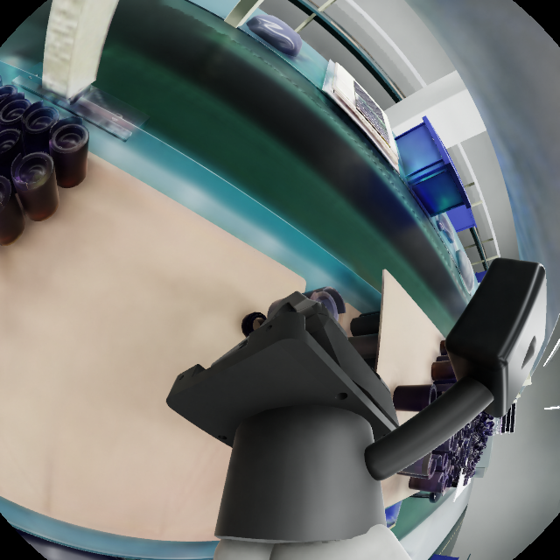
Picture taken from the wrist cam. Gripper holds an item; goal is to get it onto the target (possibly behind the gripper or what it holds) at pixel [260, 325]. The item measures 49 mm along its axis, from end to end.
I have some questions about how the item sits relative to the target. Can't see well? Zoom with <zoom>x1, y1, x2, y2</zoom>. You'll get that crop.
<zoom>230, 250, 350, 370</zoom>
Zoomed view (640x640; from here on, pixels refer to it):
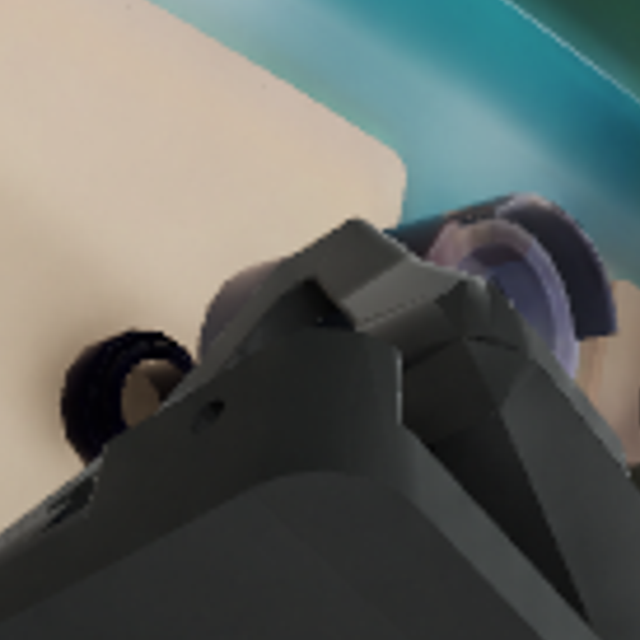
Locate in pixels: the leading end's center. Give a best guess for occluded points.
(278, 366)
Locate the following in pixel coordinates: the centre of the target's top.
(161, 403)
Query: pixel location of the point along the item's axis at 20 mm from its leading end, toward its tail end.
(375, 349)
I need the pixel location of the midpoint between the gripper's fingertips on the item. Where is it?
(389, 324)
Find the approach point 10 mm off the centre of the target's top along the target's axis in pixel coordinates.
(197, 397)
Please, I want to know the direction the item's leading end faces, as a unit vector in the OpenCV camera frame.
[-0.64, 0.23, 0.74]
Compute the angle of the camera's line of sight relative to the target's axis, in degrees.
35
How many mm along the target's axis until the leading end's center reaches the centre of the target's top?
26.7 mm
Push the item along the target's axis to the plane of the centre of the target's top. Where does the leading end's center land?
(173, 387)
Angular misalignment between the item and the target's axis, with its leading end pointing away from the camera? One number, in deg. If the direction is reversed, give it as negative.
-1
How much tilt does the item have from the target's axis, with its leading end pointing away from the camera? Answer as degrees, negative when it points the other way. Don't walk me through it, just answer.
-1
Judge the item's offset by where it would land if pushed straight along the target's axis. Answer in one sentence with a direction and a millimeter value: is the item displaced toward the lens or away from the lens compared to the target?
It is displaced 3.0 mm away from the lens.
